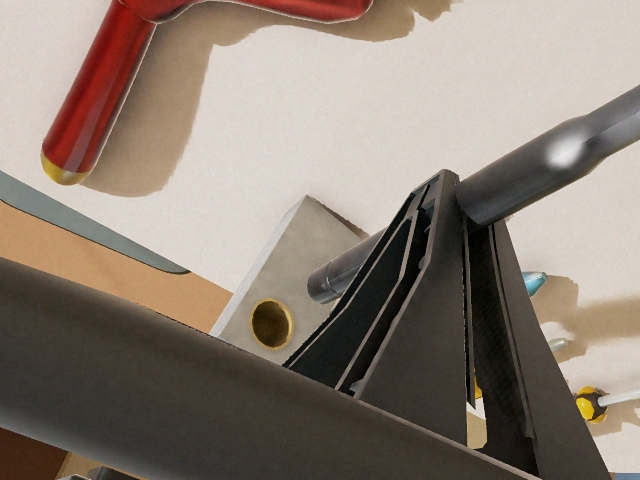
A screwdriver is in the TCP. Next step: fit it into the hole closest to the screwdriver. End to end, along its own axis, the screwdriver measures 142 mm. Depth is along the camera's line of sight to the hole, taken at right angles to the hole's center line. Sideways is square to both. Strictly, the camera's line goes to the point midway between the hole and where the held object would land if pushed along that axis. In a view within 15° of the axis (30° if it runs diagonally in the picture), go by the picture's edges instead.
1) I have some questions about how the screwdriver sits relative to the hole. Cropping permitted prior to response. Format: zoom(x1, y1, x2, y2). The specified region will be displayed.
zoom(170, 230, 380, 440)
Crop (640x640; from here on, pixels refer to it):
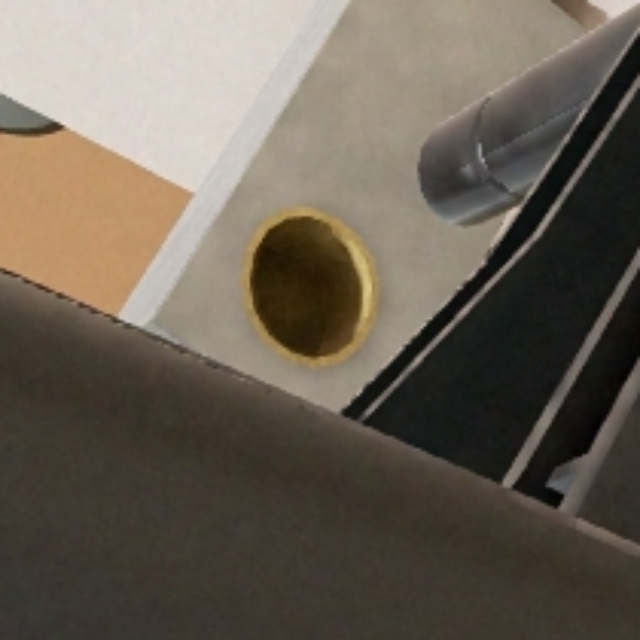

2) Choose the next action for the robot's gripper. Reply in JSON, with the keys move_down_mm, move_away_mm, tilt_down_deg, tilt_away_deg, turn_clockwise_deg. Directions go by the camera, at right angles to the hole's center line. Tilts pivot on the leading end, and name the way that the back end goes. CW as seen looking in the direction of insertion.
{"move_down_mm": 1.2, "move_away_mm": -2.7, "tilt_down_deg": -3, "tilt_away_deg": 9, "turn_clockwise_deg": 0}

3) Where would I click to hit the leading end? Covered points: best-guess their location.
(460, 174)

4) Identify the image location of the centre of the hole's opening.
(311, 286)

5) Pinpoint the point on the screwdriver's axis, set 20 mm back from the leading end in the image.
(558, 121)

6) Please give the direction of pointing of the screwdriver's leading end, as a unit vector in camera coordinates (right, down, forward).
[-0.44, 0.30, 0.85]

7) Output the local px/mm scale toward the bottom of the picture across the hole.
9.3

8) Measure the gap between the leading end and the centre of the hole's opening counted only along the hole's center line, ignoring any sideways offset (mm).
29 mm

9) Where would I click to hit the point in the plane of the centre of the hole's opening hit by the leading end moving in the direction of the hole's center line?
(322, 266)
